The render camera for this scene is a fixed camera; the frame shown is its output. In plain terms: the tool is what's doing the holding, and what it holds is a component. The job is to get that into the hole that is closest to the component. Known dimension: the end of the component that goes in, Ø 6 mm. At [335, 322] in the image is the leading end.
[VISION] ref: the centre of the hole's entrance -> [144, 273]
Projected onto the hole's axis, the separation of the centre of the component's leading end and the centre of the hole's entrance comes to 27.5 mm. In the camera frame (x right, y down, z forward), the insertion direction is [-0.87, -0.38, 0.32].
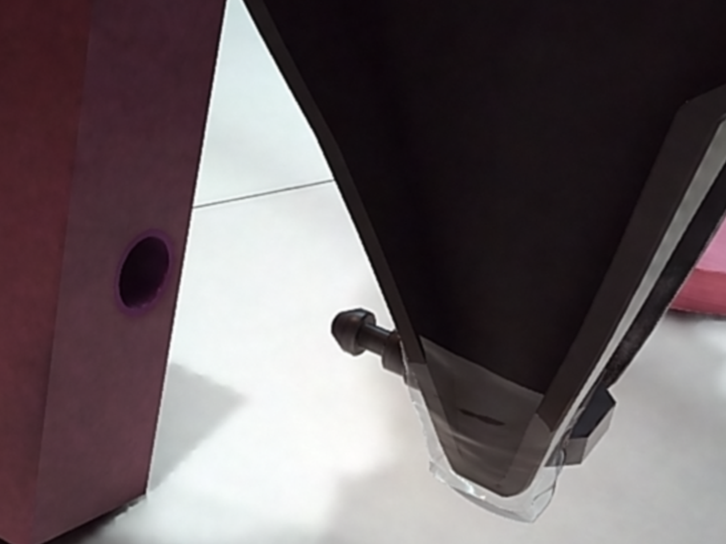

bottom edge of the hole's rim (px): [130, 308]
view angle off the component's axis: 65 degrees
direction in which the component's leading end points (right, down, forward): [-0.86, -0.39, 0.33]
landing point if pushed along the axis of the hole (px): [163, 253]
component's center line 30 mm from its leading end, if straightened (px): [549, 409]

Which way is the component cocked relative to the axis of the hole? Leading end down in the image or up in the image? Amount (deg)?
up, 1 degree

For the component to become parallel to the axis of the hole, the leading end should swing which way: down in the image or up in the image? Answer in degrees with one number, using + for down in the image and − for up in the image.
1

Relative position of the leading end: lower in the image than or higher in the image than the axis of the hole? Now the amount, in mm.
higher, 3.5 mm

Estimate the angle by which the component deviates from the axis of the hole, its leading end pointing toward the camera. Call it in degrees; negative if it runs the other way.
-1

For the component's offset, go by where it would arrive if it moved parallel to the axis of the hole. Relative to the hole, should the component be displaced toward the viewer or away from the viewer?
Toward the viewer

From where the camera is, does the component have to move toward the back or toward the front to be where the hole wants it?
front
